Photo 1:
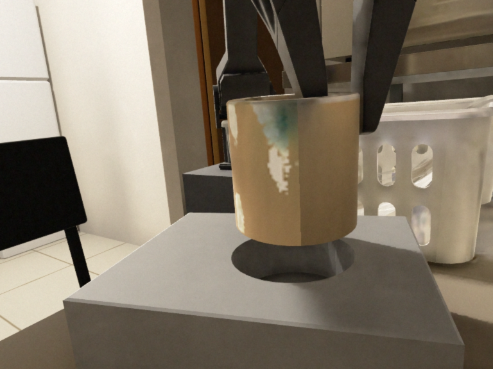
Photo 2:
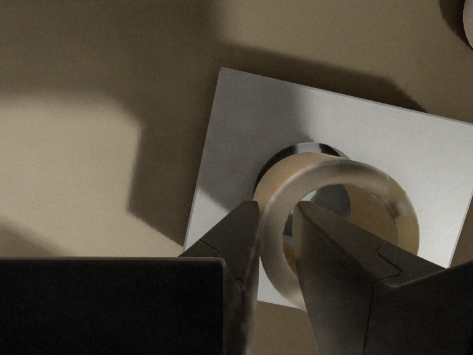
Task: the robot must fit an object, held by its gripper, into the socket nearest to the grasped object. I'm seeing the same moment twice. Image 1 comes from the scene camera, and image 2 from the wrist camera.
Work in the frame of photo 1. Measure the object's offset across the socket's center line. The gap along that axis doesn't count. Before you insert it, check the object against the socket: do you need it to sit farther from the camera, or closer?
Closer
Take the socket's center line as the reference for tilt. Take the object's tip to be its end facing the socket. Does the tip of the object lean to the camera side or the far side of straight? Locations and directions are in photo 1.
It leans to the far side, by 4°.
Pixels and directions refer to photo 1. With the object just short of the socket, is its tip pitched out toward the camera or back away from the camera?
Back away from the camera
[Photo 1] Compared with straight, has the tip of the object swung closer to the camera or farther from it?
farther
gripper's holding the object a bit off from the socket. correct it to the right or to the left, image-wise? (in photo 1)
to the left
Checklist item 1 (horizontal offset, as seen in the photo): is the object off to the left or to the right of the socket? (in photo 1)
Right
